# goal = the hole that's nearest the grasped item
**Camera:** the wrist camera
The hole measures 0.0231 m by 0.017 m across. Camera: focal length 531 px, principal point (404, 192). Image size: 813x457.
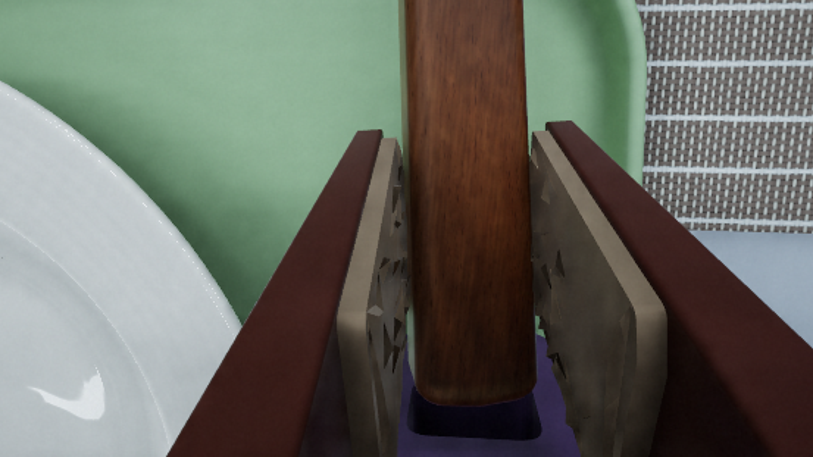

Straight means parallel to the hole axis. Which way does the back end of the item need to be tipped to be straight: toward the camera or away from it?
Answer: The back end needs to be tipped toward the camera.
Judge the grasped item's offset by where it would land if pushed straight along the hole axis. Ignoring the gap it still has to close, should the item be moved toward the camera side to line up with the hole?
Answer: No
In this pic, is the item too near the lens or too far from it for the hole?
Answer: Too near
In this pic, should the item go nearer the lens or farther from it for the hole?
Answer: Farther
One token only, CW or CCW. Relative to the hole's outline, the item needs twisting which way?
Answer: CW
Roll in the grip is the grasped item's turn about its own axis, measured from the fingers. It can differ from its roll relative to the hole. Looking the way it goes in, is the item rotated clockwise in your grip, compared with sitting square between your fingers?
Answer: No
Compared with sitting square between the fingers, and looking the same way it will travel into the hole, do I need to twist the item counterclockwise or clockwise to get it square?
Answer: clockwise
